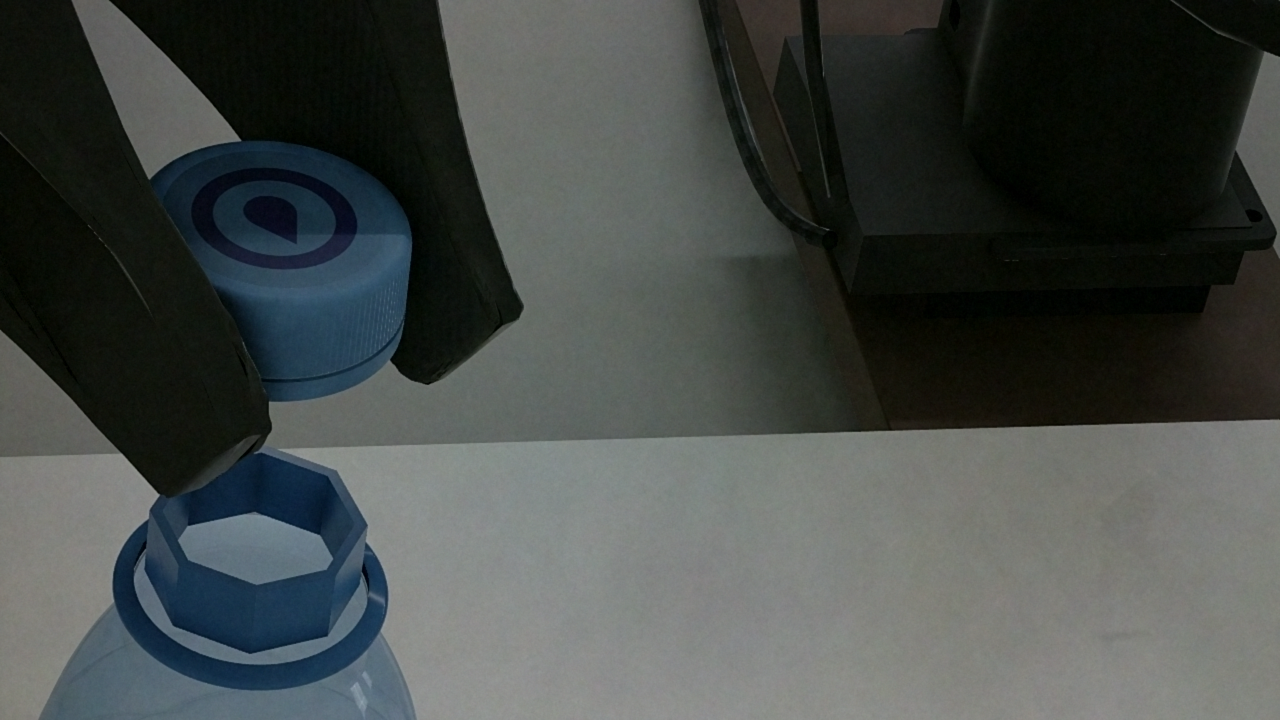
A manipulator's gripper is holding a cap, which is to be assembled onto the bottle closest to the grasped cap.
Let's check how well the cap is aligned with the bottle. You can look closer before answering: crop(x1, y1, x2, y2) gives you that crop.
crop(0, 130, 580, 710)
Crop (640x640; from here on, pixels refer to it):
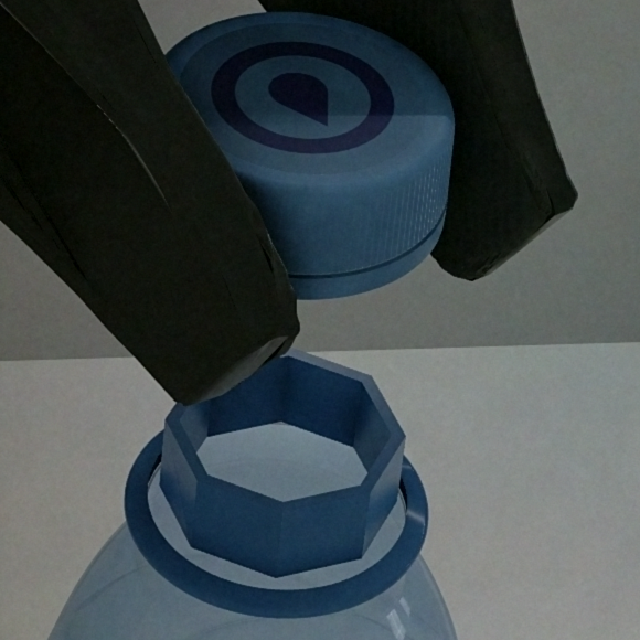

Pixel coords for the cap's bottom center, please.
x=290, y=201

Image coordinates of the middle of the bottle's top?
x=285, y=427

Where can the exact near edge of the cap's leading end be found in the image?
x=278, y=300

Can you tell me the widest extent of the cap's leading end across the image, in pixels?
311 px

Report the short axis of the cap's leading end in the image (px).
193 px

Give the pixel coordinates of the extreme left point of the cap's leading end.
x=134, y=182

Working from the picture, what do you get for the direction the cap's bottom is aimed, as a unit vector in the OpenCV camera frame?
[-0.16, 0.77, 0.62]

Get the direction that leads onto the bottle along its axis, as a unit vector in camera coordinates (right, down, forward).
[-0.15, 0.75, 0.65]

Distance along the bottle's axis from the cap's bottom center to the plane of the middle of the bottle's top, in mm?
33.1 mm

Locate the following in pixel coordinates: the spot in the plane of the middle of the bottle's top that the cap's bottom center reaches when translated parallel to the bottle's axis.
x=264, y=437

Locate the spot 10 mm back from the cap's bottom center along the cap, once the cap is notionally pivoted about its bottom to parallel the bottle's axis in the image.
x=298, y=125

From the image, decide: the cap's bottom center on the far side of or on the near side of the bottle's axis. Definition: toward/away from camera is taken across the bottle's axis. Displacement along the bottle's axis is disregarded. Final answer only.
near side

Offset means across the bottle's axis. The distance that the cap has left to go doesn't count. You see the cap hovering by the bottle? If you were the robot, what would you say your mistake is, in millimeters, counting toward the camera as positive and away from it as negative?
+2.0 mm

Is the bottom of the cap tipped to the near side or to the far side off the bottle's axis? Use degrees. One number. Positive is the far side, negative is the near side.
-2

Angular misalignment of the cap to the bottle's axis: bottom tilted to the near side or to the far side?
near side

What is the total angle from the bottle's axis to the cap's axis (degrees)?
2°
